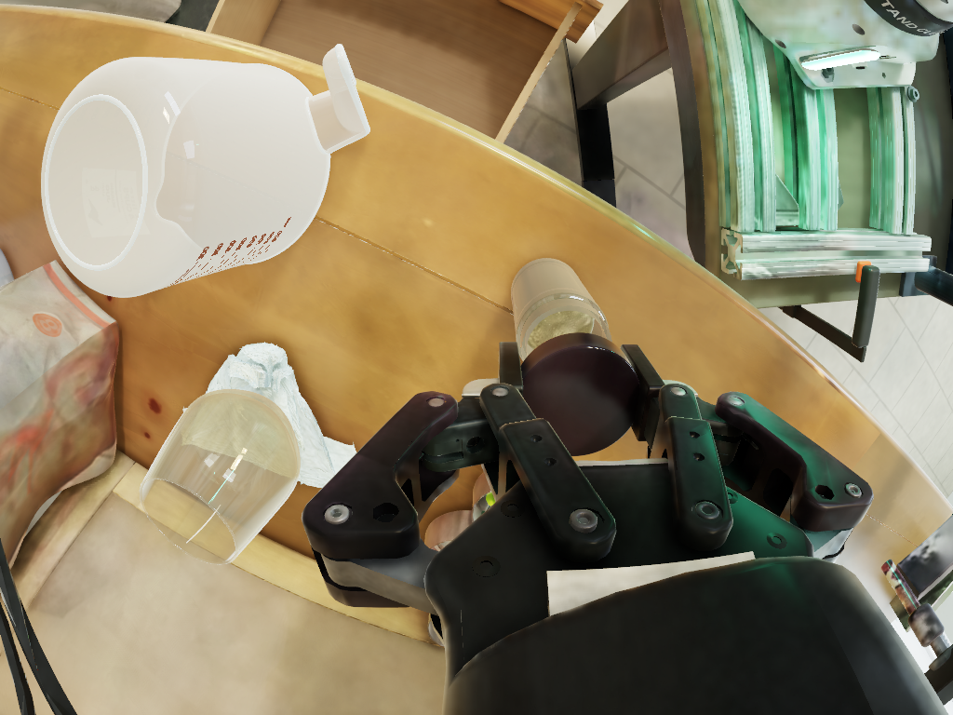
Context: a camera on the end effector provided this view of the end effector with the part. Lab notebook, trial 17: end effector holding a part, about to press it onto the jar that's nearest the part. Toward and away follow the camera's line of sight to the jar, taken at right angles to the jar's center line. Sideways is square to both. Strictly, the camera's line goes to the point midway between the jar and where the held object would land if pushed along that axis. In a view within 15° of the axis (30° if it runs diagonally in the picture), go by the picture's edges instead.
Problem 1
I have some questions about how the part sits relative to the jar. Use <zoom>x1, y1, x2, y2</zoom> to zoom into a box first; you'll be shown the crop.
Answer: <zoom>470, 280, 660, 470</zoom>
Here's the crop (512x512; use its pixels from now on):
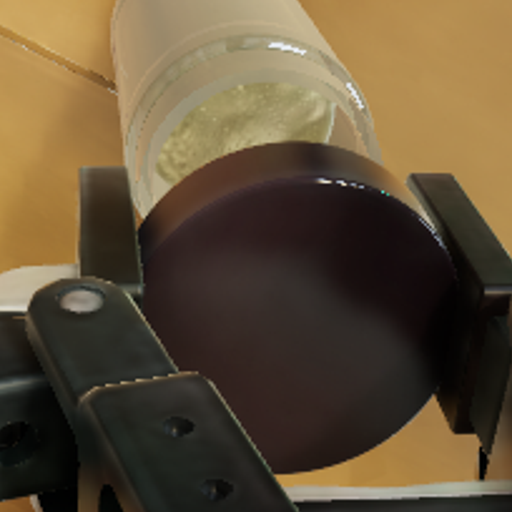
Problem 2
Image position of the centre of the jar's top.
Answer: (263, 187)
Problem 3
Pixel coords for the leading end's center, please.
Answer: (282, 292)
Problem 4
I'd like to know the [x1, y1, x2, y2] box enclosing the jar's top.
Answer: [140, 71, 383, 295]
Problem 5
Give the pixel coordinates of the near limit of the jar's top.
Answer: (223, 75)
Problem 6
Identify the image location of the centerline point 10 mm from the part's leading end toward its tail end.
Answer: (294, 331)
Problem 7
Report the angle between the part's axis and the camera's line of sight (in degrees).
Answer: 31°
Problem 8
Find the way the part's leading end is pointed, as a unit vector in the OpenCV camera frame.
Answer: [0.04, -0.42, 0.91]
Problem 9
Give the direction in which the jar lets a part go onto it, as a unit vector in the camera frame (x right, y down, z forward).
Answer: [0.04, -0.42, 0.91]
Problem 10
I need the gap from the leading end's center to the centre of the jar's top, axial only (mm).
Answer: 27.1 mm
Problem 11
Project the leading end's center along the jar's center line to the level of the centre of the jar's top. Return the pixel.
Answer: (254, 208)
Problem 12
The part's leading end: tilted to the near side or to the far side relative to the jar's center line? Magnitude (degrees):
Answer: 0°
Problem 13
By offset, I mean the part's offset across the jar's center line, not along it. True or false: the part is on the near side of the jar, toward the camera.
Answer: False
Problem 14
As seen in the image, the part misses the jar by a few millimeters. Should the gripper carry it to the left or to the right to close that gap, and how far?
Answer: To the right, 2.4 mm
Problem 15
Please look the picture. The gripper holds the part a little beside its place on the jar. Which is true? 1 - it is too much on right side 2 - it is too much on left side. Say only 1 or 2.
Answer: 2
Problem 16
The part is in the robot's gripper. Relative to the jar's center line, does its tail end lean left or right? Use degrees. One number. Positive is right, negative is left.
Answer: 0
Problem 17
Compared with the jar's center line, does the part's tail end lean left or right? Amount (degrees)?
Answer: 0°
